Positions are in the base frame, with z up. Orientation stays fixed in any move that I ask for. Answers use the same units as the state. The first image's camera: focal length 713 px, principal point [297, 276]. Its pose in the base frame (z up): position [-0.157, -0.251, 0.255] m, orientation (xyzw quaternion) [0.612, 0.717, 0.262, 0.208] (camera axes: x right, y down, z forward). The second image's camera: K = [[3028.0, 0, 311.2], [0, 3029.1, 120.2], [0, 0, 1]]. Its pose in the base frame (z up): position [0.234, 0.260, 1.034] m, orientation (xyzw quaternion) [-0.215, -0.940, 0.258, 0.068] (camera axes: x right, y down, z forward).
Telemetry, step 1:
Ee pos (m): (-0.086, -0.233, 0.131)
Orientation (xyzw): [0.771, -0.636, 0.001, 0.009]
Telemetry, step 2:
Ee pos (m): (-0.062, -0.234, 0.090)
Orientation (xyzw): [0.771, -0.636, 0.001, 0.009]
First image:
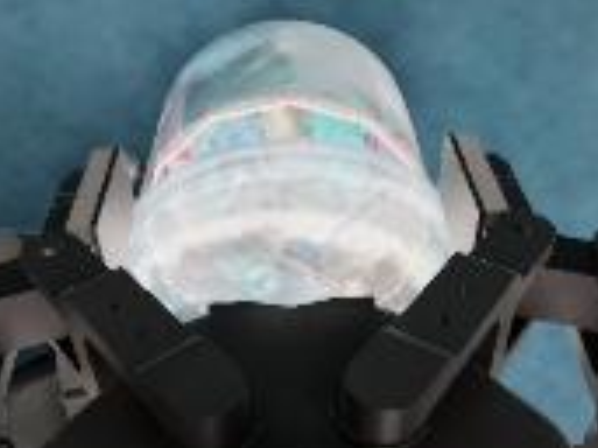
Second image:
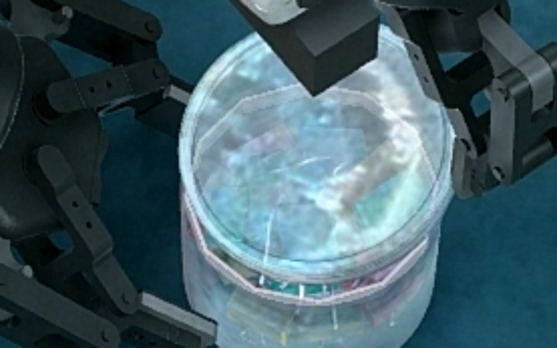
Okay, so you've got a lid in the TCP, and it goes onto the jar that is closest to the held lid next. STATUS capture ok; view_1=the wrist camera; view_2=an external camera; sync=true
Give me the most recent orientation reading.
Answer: [0.771, -0.636, 0.001, 0.009]
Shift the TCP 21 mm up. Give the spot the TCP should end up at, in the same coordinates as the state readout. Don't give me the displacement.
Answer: (-0.062, -0.234, 0.111)
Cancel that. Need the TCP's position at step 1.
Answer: (-0.086, -0.233, 0.131)
